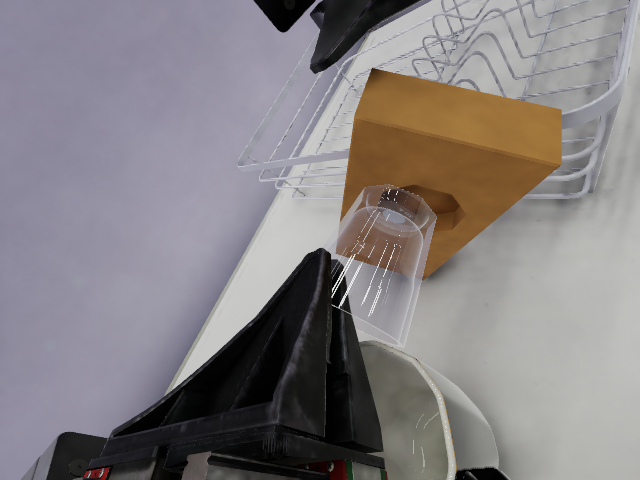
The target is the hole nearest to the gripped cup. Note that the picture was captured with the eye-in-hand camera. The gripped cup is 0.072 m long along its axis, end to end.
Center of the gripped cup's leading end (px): [396, 208]
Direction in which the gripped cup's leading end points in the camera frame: [0.45, -0.85, 0.28]
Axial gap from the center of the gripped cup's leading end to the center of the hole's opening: 5.5 mm
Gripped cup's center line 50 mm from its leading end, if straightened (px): [377, 285]
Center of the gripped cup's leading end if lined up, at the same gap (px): [416, 219]
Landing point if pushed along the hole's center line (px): [398, 200]
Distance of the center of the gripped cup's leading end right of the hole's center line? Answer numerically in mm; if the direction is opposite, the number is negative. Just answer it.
-13.0
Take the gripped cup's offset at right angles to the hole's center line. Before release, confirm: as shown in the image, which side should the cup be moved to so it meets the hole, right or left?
Right
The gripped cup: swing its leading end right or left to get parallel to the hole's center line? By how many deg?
Left, 9°
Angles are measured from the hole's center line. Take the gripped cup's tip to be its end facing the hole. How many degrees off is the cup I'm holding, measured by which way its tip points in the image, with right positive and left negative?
9°
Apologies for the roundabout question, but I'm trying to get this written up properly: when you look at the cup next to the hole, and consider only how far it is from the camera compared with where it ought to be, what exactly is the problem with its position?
It's too close to the camera
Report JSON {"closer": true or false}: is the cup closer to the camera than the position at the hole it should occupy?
{"closer": true}
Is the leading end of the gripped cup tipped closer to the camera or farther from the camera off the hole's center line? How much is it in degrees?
Closer, 3°
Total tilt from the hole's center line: 10°
